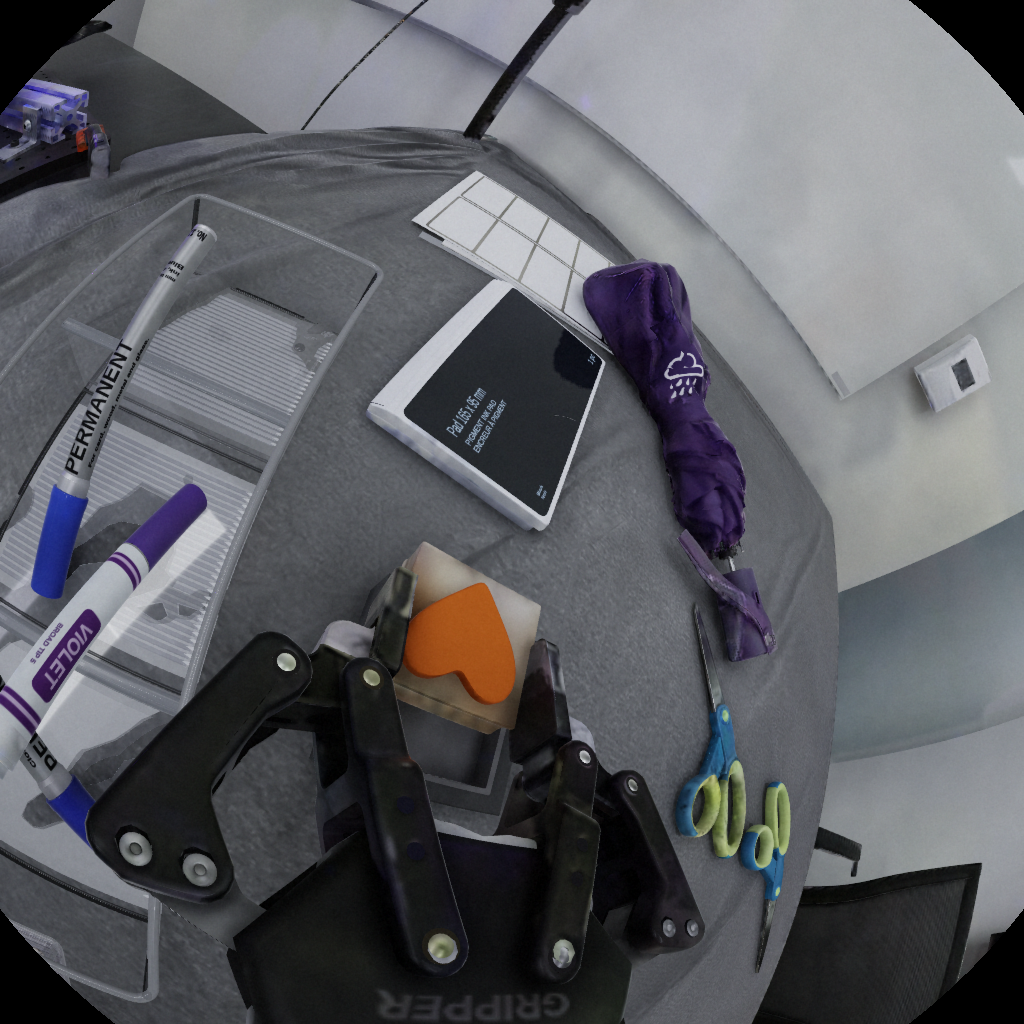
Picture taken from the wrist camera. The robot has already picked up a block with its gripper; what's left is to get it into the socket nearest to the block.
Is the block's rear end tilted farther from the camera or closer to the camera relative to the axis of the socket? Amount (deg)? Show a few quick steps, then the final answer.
Leading end at (443, 648)
20 mm back along its center line: (471, 633)
If it were straight, that would be at (469, 640)
The difference has a component of 3.2 px farther from the camera
At about 2.8 px/mm, that's 3.2 / 2.8 = 1.1 mm
Its rear end leans asin(1.1 / 20) = 3° that way, so its leading end points closer to the camera
=> farther, 3 degrees

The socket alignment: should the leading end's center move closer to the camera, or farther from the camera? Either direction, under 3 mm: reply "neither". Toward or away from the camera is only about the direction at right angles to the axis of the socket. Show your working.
Leading end at (443, 648), socket at (446, 717)
Gap along the axis ≈ 26.1 mm
Pushed straight in, it lands at (417, 656)
Its miss has a component of 19.7 px closer to the camera
Scale that way ≈ 2.28 px/mm
Offset = 19.7 / 2.28 = 8.6 mm
=> farther

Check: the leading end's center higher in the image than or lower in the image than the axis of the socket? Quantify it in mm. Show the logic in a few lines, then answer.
Leading end at (443, 648), socket at (446, 717)
Gap along the axis ≈ 26.1 mm
Pushed straight in, it lands at (417, 656)
Its miss has a component of 63.9 px up in the image
Scale that way ≈ 2.44 px/mm
Offset = 63.9 / 2.44 = 26.2 mm
=> higher, 26.2 mm

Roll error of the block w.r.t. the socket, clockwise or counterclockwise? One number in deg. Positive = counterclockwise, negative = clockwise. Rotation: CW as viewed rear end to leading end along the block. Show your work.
Across its leading end, its midline runs from (380, 617) to (501, 674)
Matched to the socket, that would run from (379, 619) to (502, 672)
So it's rolled about 3° clockwise
=> -3
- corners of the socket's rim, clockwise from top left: (406, 637), (512, 680), (485, 789), (367, 755)
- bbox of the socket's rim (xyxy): [367, 637, 512, 789]
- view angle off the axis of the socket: 24 degrees
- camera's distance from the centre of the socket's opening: 18.7 cm
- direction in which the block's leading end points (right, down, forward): [-0.56, 0.47, 0.68]
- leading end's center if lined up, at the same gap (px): (476, 717)
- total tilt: 7 degrees
